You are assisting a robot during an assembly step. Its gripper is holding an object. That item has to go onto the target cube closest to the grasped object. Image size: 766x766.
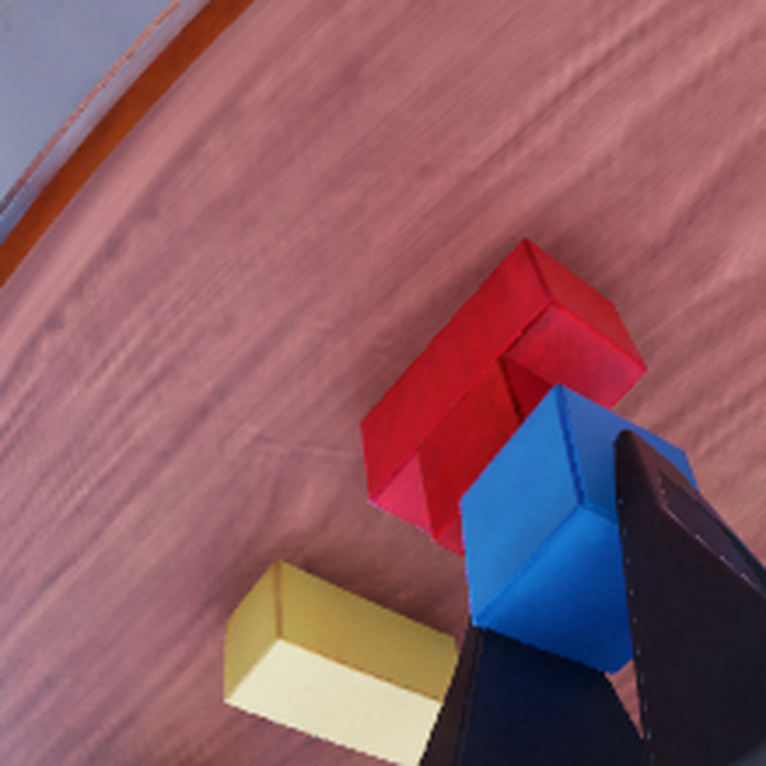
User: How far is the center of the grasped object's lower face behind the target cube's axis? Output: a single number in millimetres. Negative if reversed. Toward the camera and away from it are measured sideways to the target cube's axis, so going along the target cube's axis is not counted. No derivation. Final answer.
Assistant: -14.5

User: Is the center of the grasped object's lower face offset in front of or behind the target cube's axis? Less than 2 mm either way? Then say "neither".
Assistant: in front

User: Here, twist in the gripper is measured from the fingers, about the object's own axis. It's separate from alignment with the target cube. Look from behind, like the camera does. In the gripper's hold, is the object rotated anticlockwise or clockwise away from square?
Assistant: It's rotated anticlockwise by 6 degrees.

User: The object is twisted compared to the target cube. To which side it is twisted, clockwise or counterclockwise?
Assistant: Counterclockwise

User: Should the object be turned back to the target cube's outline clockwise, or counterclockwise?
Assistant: clockwise

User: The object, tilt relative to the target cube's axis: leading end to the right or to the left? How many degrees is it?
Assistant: 5° right

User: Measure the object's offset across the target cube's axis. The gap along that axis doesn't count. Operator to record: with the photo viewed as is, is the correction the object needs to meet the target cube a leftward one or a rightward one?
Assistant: Leftward

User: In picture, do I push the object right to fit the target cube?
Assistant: No

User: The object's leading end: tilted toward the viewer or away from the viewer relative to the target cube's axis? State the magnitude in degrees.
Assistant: 1° toward
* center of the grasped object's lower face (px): (571, 474)
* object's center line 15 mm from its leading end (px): (585, 535)
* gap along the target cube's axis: 6.6 mm
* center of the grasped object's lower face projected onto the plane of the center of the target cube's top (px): (563, 452)
